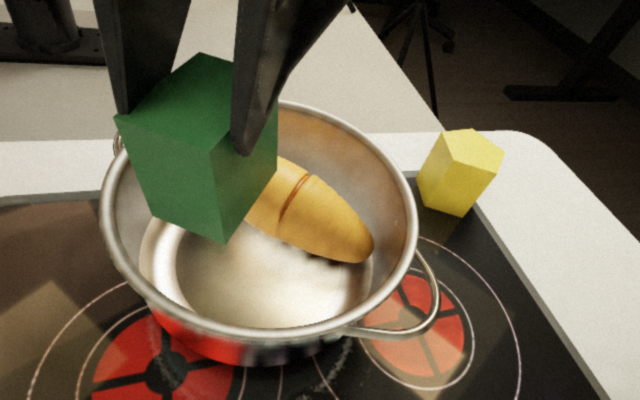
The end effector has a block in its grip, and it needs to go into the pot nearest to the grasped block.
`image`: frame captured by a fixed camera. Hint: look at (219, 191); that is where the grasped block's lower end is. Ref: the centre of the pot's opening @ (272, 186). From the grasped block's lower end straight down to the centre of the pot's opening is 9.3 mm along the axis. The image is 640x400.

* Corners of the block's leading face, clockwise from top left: (214, 147), (277, 170), (225, 245), (152, 215)
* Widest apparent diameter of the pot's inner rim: 305 px
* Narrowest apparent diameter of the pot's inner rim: 228 px
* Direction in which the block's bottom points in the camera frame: [-0.10, 0.65, 0.76]
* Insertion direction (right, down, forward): [-0.20, 0.65, 0.74]
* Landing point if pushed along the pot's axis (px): (219, 208)
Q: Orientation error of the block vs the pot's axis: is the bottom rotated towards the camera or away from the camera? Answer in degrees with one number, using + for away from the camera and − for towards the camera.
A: 0.3
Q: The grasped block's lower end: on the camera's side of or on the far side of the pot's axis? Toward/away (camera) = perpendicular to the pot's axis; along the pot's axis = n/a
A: Camera's side
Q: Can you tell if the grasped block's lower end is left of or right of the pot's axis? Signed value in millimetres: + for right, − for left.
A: -19
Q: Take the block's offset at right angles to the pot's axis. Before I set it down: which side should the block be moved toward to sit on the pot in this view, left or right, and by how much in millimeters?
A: Right, 19 millimeters
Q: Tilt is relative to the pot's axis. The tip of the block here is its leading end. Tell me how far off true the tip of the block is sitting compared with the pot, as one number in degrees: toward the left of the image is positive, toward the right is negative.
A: -5.7°
